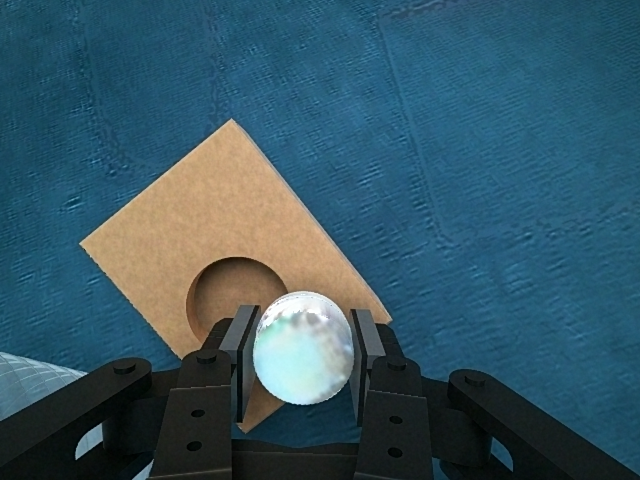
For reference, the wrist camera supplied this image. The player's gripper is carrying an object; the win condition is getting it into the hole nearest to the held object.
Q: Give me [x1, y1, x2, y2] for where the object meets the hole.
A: [90, 140, 430, 480]
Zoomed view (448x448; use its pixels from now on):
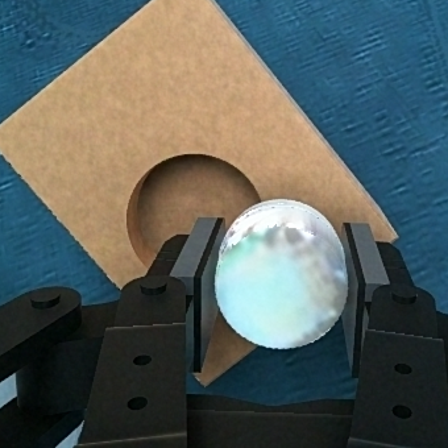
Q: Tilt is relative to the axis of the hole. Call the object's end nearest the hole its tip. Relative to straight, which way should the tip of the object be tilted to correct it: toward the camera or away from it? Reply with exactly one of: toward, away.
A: away
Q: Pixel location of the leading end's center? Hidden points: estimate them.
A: (282, 256)
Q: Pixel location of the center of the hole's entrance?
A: (196, 222)
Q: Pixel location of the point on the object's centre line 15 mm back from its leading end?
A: (281, 280)
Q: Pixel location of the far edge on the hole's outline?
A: (177, 287)
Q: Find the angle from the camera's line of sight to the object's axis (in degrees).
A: 21°
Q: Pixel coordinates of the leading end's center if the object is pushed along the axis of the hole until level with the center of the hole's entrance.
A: (282, 246)
